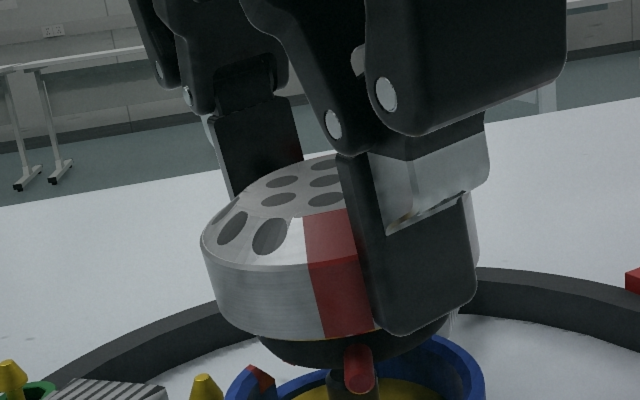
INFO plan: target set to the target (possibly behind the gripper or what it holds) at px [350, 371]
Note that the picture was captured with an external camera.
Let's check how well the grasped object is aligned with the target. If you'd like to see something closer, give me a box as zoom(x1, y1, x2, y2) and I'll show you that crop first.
zoom(190, 80, 510, 400)
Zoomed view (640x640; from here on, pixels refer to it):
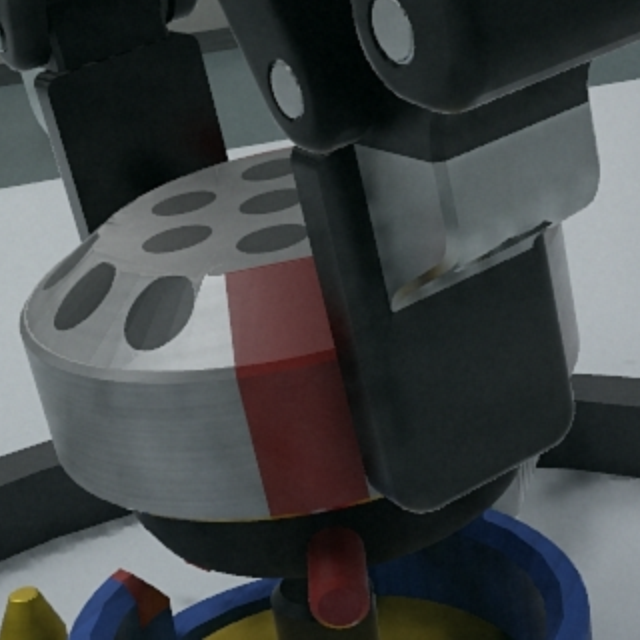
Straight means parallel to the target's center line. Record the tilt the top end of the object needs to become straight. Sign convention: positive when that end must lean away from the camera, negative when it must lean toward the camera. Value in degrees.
4°
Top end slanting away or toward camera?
toward
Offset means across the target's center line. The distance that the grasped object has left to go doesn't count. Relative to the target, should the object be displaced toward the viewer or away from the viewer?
Toward the viewer
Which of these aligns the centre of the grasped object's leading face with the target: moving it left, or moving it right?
left
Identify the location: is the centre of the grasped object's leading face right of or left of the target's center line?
right
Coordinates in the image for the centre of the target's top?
[320, 583]
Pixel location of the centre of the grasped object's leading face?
[333, 467]
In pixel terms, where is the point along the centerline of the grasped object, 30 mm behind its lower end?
[282, 242]
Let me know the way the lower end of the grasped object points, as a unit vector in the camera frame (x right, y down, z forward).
[0.21, 0.92, 0.33]
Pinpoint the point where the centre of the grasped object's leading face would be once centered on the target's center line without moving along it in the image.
[311, 519]
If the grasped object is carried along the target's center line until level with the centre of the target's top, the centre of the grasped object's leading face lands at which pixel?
[341, 527]
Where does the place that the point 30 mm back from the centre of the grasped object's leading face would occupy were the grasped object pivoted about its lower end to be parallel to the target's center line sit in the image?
[302, 233]
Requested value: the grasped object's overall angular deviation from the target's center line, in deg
6°
